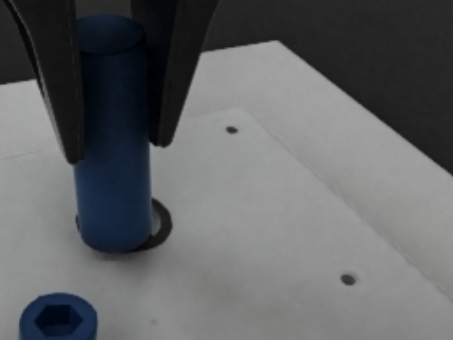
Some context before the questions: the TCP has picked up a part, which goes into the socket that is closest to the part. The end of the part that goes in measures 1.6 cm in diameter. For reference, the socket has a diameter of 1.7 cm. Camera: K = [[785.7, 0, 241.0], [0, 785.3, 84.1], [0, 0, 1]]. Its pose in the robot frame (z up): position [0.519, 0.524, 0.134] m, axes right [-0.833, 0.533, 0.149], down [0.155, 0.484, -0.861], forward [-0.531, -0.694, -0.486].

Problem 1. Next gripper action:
Tilt the part's top 7 deg to the right and 3 deg further from the camera, pivoting on its lower end. Move the part 1.5 mm to the right and 5.7 mm further from the camera. Then guide it straight in.

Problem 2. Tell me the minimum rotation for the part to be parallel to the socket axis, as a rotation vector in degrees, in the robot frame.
[-1, -7, 0]

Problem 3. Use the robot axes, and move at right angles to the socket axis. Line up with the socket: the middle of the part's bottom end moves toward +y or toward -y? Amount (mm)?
4.3 mm -y

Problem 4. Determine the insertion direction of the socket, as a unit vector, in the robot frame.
[0.00, 0.00, -1.00]

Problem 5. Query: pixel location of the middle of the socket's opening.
[124, 219]

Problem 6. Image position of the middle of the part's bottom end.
[116, 228]

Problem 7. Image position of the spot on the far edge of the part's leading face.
[118, 204]

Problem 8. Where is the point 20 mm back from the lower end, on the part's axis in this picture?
[111, 157]

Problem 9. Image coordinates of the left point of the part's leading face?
[80, 229]

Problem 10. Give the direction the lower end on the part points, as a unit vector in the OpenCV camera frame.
[-0.03, 0.84, 0.54]

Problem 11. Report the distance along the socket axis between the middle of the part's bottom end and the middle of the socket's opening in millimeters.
2.0 mm

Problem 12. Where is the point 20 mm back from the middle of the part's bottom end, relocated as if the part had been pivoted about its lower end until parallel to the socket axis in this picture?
[123, 155]

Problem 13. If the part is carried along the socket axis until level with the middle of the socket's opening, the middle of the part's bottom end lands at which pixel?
[115, 235]
